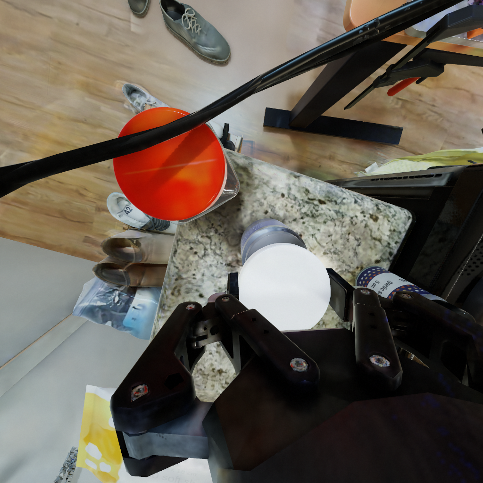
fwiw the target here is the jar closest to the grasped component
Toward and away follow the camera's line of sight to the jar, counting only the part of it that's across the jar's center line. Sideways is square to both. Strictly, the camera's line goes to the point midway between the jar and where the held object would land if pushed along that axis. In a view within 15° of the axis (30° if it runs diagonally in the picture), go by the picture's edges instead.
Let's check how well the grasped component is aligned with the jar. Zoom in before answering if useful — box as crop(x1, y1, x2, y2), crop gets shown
crop(220, 220, 370, 370)
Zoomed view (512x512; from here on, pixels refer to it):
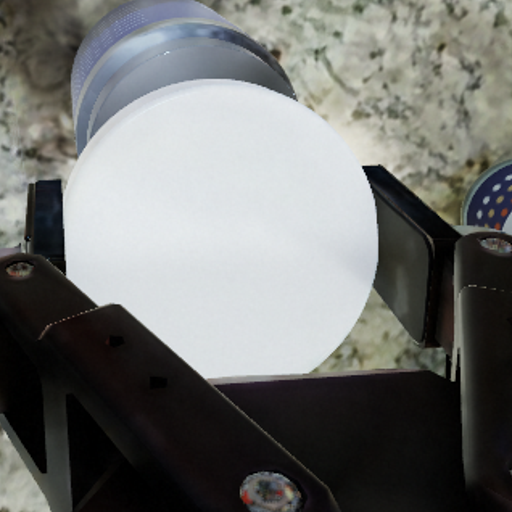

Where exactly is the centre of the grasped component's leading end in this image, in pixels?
(210, 230)

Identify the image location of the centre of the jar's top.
(198, 153)

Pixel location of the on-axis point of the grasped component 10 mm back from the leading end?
(219, 243)

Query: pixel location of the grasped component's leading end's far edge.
(282, 360)

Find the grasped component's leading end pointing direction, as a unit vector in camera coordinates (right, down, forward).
[-0.01, -0.05, 1.00]

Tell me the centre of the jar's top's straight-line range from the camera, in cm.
19.5 cm

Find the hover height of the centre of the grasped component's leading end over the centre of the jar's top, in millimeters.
35.8 mm

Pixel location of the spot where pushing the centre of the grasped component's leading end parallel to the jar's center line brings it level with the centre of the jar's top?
(180, 170)

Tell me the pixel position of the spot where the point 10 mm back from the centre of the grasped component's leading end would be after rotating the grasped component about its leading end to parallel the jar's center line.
(220, 252)

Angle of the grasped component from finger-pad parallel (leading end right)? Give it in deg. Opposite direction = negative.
0

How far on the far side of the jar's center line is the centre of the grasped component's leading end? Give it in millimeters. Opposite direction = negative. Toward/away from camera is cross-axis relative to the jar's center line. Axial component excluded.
2.0

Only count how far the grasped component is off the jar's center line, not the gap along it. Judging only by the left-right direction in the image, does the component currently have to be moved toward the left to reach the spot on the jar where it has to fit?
No

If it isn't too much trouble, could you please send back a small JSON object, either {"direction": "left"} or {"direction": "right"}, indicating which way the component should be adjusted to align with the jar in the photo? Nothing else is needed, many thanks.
{"direction": "right"}

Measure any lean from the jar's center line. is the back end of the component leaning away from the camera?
no

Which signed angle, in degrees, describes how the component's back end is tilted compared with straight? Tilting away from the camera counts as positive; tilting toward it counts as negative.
-10°
